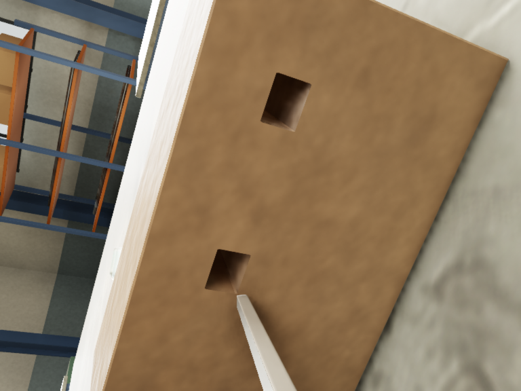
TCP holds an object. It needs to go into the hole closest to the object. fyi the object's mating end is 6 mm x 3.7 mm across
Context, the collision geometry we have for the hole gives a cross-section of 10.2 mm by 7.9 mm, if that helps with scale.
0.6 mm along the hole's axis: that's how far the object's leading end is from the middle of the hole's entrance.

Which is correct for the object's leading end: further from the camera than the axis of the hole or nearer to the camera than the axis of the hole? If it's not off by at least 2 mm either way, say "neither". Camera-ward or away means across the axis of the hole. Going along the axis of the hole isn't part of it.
further
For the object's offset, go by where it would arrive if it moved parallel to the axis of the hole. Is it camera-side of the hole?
No.
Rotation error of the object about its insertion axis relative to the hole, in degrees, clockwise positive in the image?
-17
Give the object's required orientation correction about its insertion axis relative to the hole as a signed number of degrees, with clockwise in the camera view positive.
17°
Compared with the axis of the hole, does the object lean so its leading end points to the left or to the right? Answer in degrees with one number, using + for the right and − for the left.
0
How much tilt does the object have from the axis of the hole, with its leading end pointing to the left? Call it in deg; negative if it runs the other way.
0
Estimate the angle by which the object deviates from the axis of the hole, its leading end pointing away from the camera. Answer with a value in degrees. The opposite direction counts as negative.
1
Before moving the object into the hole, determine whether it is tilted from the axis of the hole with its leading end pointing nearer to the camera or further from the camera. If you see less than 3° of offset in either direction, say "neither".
neither
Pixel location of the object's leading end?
(241, 298)
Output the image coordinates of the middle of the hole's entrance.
(227, 271)
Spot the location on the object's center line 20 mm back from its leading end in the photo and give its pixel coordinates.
(264, 355)
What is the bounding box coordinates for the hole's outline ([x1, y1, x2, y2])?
[204, 248, 251, 294]
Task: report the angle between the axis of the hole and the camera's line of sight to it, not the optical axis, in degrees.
32°
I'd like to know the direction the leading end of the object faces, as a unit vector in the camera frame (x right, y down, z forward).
[-0.26, -0.34, 0.90]
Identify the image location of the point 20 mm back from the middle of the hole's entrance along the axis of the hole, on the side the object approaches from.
(248, 326)
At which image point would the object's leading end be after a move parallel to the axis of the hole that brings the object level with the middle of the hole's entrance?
(240, 297)
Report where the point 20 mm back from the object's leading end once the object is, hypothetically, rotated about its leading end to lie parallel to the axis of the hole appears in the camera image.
(264, 356)
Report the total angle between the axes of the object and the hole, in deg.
1°
